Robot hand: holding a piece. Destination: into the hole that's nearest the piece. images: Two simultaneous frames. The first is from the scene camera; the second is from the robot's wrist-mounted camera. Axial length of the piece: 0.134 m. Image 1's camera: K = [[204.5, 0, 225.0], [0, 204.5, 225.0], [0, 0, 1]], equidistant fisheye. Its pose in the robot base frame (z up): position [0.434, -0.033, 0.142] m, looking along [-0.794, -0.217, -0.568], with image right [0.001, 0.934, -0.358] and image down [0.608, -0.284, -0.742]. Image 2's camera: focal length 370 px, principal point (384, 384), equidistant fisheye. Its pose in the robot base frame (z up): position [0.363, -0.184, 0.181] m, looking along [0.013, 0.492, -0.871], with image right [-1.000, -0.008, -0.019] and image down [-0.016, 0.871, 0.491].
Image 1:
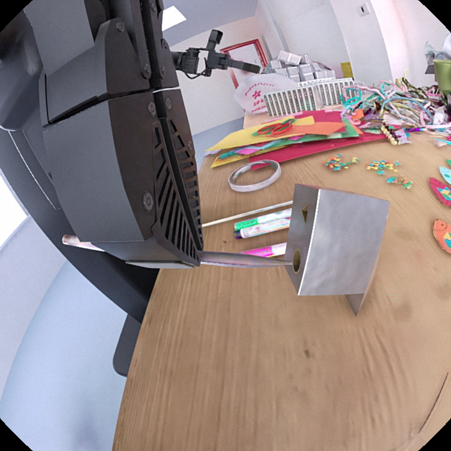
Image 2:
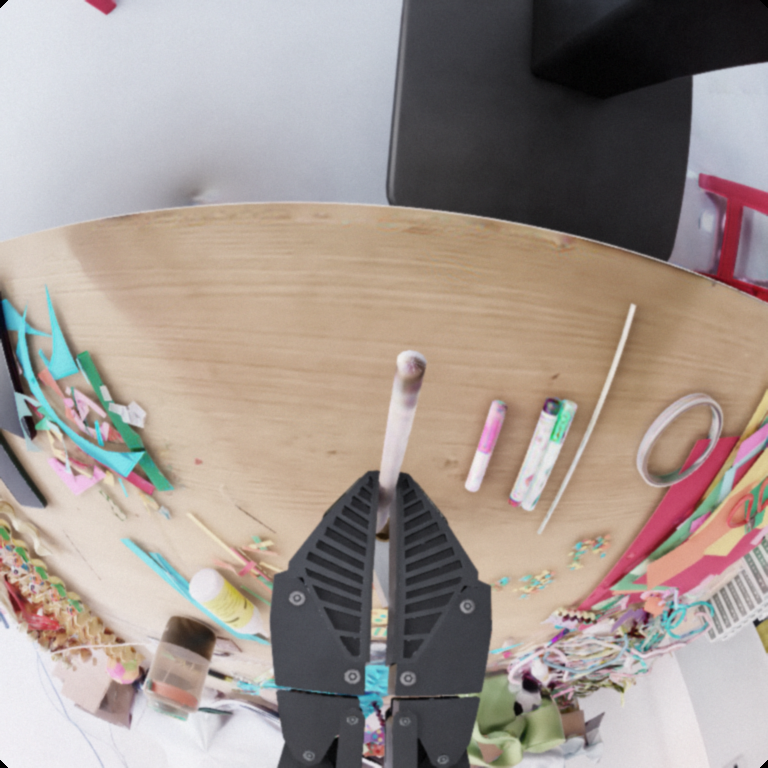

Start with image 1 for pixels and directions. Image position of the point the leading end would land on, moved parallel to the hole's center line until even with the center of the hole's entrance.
(299, 263)
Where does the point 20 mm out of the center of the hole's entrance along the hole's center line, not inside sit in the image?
(259, 258)
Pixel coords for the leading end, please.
(291, 263)
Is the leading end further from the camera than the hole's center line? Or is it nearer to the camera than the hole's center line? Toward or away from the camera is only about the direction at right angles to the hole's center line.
Nearer
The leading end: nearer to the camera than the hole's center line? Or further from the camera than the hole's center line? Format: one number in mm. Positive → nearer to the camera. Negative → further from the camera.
4.5
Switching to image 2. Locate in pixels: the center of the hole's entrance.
(384, 529)
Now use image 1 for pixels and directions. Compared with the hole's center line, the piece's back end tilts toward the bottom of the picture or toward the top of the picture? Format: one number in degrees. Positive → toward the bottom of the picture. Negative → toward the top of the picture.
0
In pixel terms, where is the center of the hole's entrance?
(296, 260)
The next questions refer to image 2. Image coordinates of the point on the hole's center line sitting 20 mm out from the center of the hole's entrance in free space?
(387, 519)
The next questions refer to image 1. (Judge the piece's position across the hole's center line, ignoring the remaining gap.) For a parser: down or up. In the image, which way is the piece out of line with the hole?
down
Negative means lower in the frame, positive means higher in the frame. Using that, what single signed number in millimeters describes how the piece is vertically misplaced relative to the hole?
-1.4 mm
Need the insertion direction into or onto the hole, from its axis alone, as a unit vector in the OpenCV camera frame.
[1.00, 0.08, -0.02]
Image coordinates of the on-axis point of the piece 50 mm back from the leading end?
(191, 256)
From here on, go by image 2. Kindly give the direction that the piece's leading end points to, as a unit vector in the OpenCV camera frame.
[-0.07, 0.60, 0.80]
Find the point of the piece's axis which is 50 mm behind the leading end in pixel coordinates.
(383, 501)
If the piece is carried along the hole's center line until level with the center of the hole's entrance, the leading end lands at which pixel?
(376, 533)
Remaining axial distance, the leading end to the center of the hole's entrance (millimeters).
4.1 mm
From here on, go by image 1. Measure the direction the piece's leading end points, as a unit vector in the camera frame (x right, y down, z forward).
[1.00, 0.08, -0.03]
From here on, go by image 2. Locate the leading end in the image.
(377, 531)
